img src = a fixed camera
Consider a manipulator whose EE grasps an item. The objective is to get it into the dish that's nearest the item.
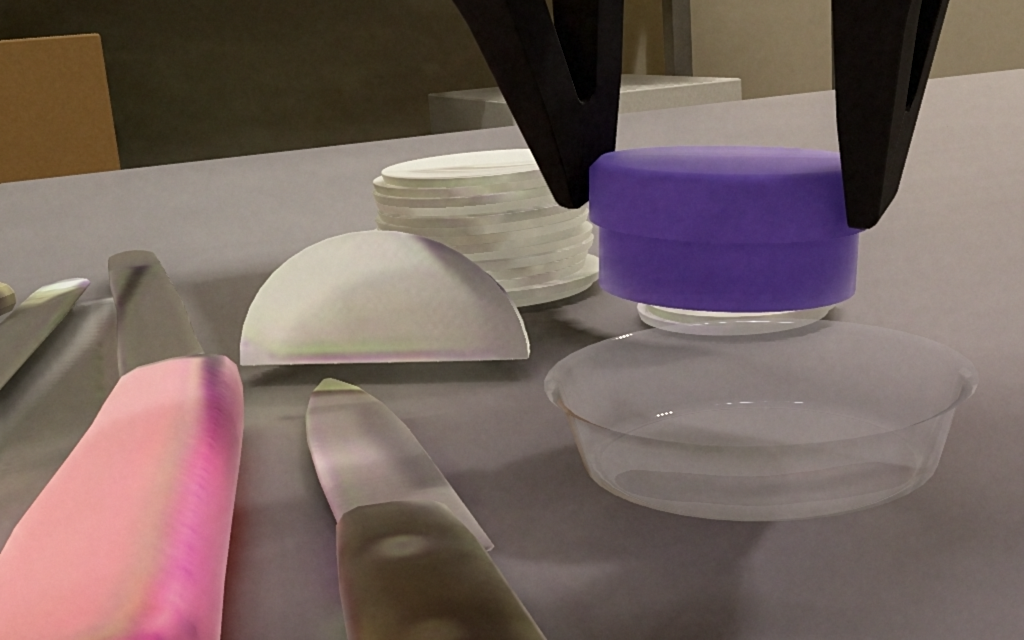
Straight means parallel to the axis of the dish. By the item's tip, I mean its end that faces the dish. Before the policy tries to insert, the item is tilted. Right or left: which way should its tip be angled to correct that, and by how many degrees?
Right, 4 degrees

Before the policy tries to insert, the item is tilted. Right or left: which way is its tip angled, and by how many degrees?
Left, 4 degrees

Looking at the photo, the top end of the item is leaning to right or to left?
right

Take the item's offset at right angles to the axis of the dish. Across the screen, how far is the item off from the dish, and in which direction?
3.8 mm to the left

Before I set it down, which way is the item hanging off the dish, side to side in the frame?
Left

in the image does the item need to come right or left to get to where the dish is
right

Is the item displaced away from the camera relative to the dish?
Yes

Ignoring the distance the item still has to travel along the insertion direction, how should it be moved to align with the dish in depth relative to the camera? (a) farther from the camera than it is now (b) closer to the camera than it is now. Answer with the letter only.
b
